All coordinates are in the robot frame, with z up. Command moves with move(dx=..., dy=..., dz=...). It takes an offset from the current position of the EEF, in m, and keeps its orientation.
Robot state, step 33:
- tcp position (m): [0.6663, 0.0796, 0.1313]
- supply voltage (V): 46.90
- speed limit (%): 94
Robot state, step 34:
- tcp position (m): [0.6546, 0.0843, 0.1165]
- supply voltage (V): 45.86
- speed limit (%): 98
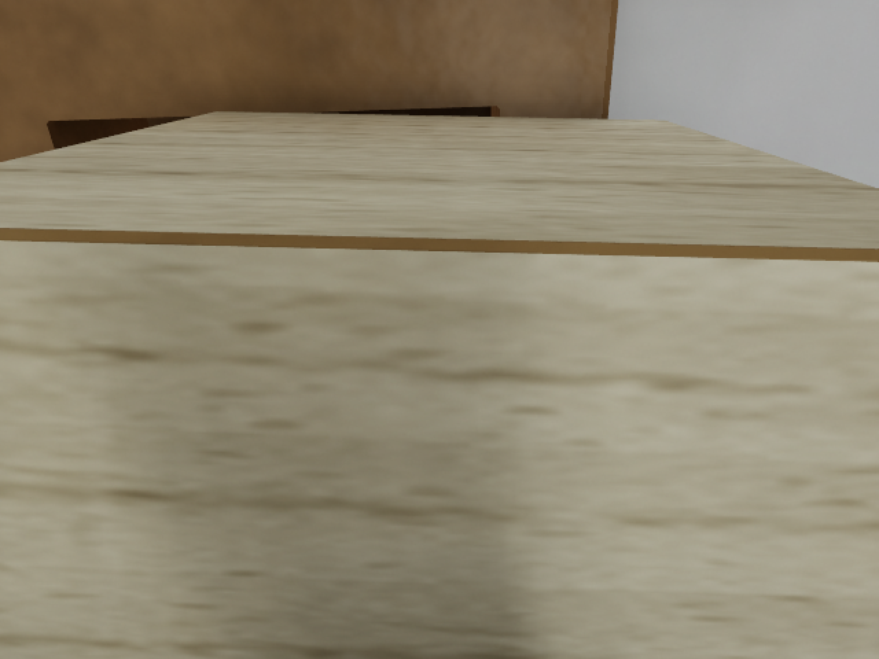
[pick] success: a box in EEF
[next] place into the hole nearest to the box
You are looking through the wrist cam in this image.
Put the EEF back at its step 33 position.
move(dx=0.0117, dy=-0.0047, dz=0.0148)

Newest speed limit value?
98%

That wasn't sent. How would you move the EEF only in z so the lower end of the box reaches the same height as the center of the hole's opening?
move(dx=0.0000, dy=0.0000, dz=-0.0037)

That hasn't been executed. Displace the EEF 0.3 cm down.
move(dx=0.0000, dy=0.0000, dz=-0.0030)
